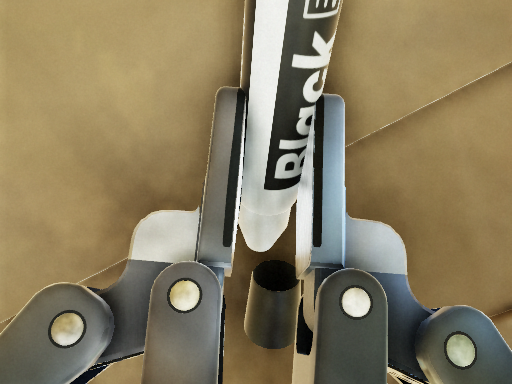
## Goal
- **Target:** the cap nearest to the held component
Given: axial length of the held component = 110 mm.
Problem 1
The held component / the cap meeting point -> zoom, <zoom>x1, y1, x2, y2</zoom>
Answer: <zoom>130, 60, 400, 330</zoom>
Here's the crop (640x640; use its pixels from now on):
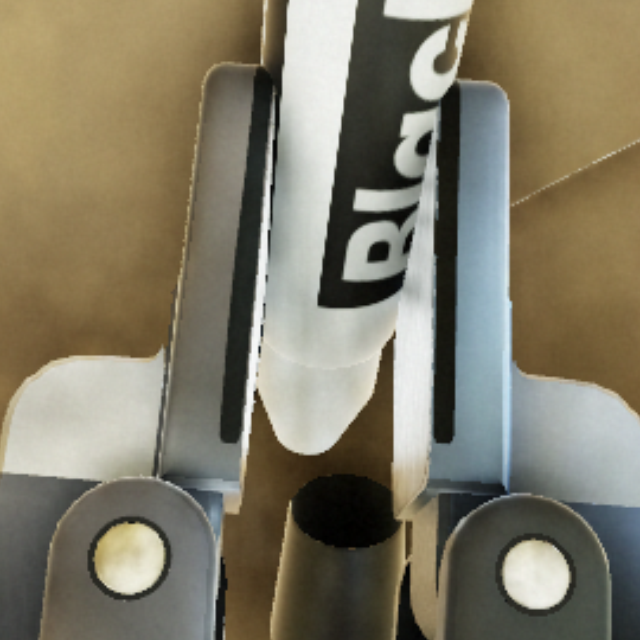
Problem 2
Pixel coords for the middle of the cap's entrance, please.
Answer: (346, 511)
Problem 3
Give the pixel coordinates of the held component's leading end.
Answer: (306, 429)
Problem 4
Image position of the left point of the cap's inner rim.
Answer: (291, 506)
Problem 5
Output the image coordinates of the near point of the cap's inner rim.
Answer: (345, 549)
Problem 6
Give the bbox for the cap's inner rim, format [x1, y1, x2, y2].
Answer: [291, 475, 402, 549]
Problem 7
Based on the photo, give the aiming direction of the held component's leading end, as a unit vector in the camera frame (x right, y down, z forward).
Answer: [-0.09, 0.73, 0.68]
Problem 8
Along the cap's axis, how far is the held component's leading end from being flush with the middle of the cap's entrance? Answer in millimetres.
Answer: 13 mm
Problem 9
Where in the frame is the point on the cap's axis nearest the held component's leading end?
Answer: (353, 432)
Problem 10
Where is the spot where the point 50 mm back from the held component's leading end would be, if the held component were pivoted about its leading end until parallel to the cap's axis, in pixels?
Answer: (329, 24)
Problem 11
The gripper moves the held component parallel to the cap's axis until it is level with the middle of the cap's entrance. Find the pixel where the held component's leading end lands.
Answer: (302, 507)
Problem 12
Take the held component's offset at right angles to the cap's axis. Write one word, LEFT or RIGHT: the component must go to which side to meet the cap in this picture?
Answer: RIGHT
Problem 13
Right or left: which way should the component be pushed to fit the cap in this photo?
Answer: It should be pushed to the right.
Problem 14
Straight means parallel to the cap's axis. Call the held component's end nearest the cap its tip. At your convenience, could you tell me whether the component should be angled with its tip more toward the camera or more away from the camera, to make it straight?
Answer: Toward
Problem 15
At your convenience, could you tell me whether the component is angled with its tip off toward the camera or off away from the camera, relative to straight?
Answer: Away
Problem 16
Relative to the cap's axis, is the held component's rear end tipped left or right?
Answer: Right
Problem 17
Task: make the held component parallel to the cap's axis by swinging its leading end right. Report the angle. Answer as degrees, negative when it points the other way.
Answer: 4
